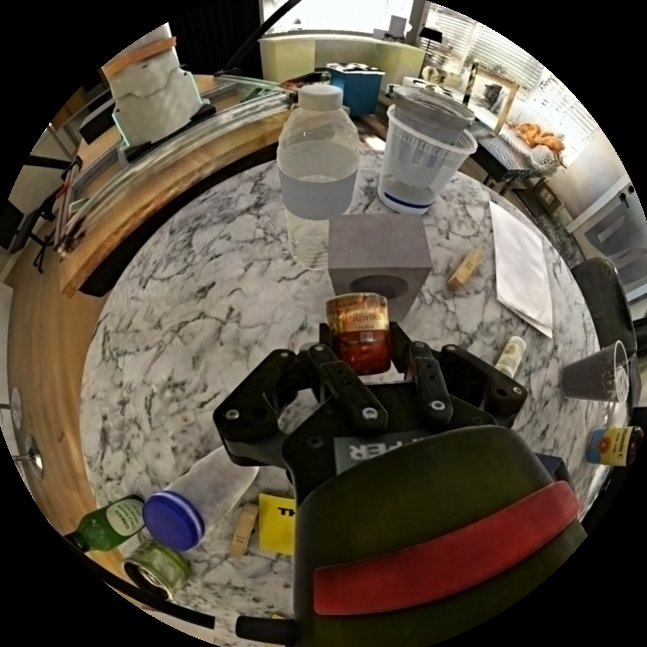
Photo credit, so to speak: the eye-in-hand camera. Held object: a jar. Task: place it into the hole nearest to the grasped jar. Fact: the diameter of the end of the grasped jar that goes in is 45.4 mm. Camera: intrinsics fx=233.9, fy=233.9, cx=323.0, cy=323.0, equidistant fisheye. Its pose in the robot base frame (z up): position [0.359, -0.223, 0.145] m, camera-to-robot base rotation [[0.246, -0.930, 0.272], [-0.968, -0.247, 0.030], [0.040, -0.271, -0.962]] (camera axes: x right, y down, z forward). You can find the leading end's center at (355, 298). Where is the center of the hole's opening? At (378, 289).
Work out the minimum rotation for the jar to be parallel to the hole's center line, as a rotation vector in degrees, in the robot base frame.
[-2, 8, -6]
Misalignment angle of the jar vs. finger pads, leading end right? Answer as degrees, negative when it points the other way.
-2.9
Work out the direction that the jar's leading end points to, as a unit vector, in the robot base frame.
[0.94, 0.31, 0.14]
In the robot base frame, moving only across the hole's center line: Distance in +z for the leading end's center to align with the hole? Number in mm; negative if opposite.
3
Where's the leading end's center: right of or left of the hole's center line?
left
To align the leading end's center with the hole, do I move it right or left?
right
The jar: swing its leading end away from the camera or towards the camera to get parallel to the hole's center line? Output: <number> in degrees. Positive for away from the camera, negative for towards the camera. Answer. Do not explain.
9.0
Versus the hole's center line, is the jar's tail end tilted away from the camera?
yes
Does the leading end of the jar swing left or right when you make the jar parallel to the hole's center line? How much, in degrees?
right, 4.3°
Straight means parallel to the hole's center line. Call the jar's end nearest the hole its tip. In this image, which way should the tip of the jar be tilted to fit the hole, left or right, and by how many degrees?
Right, 4.3 degrees
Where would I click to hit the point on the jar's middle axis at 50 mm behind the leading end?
(361, 367)
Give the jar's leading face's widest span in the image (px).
53 px
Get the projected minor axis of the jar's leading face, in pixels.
12 px
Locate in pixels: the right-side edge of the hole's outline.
(409, 288)
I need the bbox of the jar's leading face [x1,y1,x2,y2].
[329, 290, 381, 304]
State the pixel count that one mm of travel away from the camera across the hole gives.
0.6
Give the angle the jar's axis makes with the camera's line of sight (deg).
76.7°
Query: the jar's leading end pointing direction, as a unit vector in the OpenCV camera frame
[-0.07, -0.99, 0.13]
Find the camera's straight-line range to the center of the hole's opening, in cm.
17.6 cm
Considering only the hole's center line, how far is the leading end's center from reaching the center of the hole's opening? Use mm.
7 mm
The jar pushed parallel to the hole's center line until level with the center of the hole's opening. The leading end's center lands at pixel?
(355, 289)
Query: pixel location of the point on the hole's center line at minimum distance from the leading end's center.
(379, 298)
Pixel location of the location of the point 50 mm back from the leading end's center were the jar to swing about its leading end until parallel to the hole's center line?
(355, 367)
